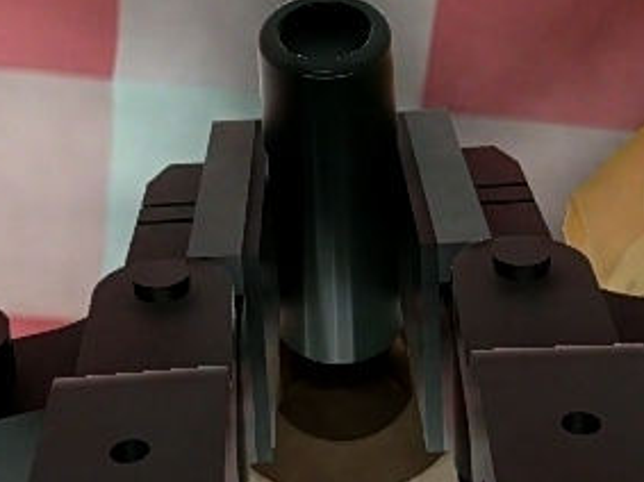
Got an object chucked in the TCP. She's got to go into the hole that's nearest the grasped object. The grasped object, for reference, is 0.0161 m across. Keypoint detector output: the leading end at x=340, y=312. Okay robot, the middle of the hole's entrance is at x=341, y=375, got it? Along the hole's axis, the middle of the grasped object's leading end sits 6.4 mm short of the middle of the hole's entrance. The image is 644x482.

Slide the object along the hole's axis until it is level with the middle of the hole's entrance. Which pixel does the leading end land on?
x=342, y=343
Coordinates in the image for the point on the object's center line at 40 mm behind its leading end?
x=326, y=57
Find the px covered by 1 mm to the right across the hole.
8.2
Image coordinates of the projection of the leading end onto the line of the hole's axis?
x=339, y=344
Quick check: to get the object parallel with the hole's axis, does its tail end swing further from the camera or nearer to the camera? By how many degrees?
Nearer, 4.5 degrees
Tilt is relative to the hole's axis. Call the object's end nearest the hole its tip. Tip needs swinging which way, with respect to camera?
Away from the camera.
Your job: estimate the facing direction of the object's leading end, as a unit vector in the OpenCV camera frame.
[0.04, 0.81, 0.59]
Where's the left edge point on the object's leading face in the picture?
x=274, y=316
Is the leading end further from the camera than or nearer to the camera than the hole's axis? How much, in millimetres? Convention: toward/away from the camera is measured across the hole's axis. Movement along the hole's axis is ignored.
Further, 5 mm
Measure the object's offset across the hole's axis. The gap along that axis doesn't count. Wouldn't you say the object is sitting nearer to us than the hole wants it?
No
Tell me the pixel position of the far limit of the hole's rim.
x=338, y=314
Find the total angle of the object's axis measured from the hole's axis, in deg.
4.5 degrees
